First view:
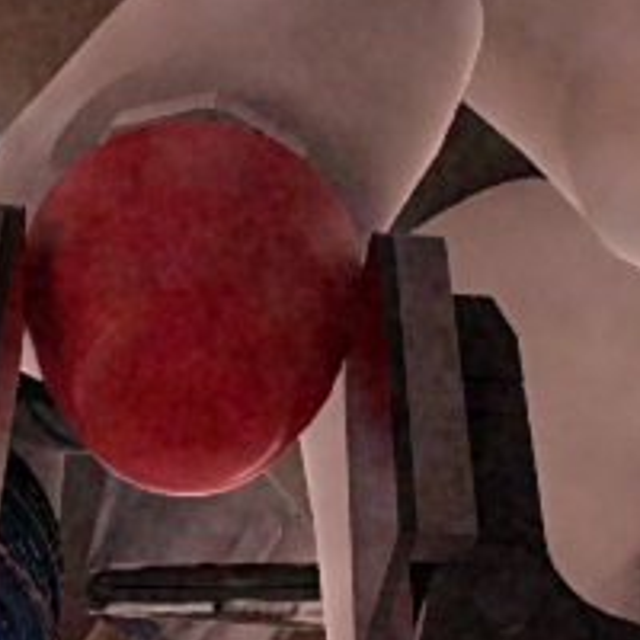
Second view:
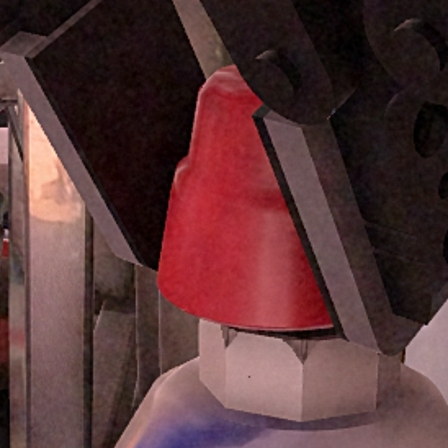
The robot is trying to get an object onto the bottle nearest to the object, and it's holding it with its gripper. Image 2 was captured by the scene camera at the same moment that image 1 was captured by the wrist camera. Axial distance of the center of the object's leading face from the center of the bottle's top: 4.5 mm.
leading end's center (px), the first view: [191, 285]
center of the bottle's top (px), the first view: [193, 238]
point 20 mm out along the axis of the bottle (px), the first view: [187, 289]
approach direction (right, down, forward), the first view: [0.04, -0.23, 0.97]
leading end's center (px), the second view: [287, 281]
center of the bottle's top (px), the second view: [302, 306]
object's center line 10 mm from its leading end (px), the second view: [285, 211]
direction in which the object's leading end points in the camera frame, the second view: [-0.03, 0.89, 0.45]
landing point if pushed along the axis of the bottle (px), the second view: [286, 312]
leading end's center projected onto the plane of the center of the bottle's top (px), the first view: [193, 273]
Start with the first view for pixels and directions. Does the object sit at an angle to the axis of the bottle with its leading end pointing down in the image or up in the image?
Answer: up
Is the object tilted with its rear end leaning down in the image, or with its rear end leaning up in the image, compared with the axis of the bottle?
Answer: down
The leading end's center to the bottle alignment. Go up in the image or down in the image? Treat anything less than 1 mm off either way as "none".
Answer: up
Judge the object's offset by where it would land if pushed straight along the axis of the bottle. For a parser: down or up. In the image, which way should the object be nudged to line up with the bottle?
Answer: up
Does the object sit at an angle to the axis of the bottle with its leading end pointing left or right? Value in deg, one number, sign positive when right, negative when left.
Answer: 0
